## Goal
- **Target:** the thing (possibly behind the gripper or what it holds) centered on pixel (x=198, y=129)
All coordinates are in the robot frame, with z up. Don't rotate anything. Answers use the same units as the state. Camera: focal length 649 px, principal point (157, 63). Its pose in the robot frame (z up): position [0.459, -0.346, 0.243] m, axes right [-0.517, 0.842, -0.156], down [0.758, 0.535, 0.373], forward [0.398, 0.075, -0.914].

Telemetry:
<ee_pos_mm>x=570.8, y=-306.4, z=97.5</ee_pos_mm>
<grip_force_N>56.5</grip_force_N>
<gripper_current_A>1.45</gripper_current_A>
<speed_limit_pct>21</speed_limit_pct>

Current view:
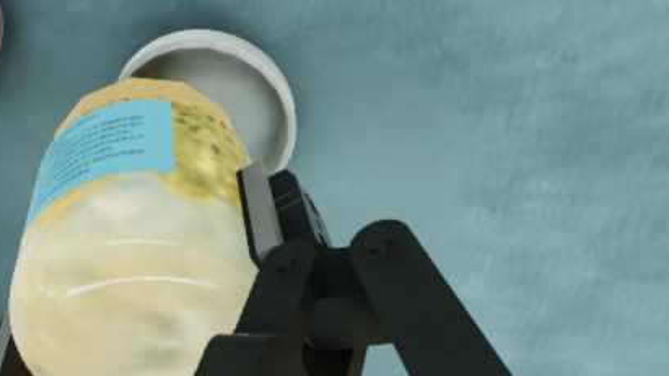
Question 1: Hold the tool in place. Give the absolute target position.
x=570.8, y=-306.4, z=97.5
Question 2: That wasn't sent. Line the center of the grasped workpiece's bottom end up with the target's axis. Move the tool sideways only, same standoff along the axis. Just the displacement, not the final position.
x=-6.9, y=12.9, z=0.0
